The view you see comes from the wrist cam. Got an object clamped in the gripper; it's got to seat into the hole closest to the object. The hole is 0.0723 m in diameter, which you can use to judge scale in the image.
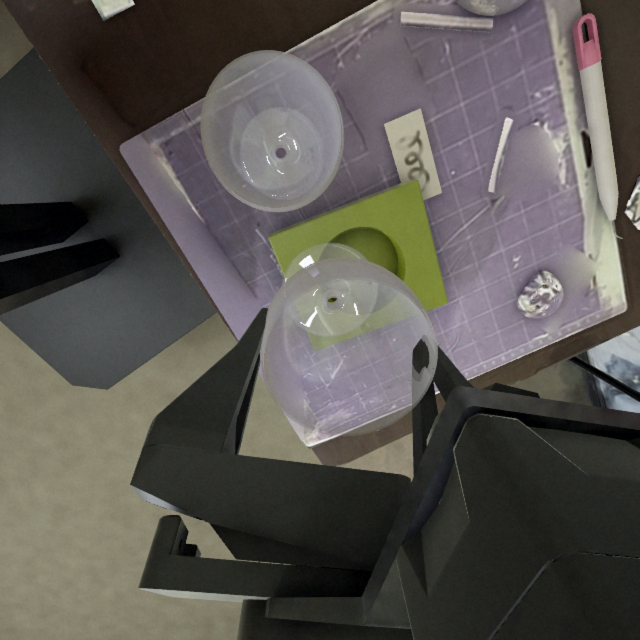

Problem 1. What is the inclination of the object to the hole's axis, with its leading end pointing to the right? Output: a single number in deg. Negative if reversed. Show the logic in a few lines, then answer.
Leading end at [329, 291]
50 mm back along its center line: [337, 316]
If it were straight, that would be at [337, 315]
The difference has a component of 0.0 px to the right
At about 1.79 px/mm, that's 0.0 / 1.79 = 0.0 mm
Its back end leans asin(0.0 / 50) = 0° that way
=> 0

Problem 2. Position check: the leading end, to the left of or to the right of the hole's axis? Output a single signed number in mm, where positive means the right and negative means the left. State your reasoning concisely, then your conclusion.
Leading end at [329, 291], hole at [361, 272]
Gap along the axis ≈ 44.3 mm
Pushed straight in, it lands at [325, 276]
Its miss has a component of 36.0 px to the left
Scale that way ≈ 1.23 px/mm
Offset = 36.0 / 1.23 = 29.3 mm
=> -29.3

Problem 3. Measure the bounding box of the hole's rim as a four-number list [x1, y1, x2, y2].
[317, 227, 405, 314]

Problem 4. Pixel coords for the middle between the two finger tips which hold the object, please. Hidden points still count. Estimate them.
[345, 329]

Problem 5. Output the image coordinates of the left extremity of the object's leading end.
[281, 292]

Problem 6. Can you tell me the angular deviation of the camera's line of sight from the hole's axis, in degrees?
16°

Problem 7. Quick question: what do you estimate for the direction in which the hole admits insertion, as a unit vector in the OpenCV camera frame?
[-0.06, -0.34, 0.94]

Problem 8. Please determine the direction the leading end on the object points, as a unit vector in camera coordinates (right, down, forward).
[-0.06, -0.36, 0.93]
